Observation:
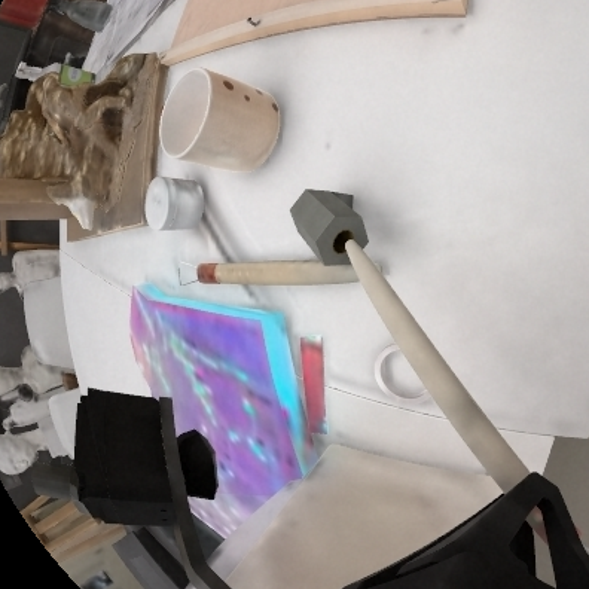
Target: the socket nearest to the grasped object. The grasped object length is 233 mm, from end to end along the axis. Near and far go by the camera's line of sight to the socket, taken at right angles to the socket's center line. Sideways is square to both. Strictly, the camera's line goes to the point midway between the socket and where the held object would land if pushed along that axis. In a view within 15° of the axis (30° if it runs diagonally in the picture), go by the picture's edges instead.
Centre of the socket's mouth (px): (343, 241)
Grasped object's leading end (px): (348, 242)
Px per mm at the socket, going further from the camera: 1.3
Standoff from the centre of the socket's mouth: 0.007 m
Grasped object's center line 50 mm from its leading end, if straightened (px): (392, 284)
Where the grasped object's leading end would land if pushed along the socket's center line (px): (344, 238)
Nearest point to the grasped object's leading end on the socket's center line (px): (347, 246)
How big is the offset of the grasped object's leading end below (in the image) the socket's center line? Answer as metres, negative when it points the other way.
-0.002
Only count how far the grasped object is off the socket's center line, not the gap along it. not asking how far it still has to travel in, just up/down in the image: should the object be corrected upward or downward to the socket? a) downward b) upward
a
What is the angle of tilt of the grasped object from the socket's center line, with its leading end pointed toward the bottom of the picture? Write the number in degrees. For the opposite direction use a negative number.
-10
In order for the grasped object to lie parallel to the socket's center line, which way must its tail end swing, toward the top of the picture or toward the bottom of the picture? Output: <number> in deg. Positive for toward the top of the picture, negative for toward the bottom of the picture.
10
